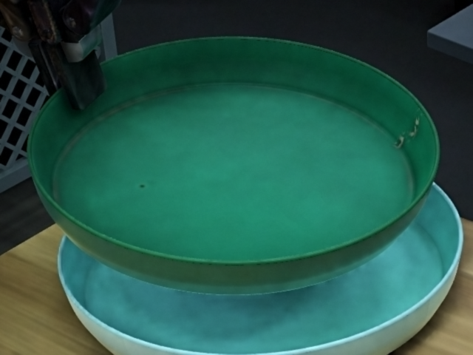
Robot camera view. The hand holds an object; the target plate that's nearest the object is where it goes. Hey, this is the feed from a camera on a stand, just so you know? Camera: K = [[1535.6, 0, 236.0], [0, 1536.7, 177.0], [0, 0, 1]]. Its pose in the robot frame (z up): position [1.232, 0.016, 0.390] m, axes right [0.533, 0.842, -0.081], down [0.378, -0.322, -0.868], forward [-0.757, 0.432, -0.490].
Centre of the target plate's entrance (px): [258, 235]
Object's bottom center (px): [233, 181]
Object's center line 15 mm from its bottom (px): [233, 153]
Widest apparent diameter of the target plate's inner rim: 397 px
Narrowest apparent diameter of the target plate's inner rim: 209 px
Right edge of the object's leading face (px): [418, 177]
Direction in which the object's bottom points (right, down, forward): [-0.01, 0.83, 0.56]
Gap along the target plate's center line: 2.42 cm
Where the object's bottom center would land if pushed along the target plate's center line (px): [237, 226]
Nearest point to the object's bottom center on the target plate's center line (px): [254, 189]
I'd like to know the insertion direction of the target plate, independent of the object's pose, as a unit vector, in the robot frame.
[0.00, 0.00, -1.00]
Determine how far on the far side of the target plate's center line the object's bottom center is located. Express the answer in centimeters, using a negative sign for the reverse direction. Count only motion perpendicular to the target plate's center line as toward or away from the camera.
+0.95
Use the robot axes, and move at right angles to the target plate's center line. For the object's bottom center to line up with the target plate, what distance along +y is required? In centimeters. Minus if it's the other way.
+0.33
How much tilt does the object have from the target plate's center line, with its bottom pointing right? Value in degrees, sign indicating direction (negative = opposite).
-5
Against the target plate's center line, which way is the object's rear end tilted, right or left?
Right
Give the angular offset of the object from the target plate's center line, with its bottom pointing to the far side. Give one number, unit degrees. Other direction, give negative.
+5
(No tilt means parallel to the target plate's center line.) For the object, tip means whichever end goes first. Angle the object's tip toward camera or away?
toward
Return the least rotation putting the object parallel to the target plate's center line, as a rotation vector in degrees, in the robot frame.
[2, -7, 0]
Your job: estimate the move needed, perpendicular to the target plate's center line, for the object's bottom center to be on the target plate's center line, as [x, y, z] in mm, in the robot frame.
[12.9, 3.3, 0.0]
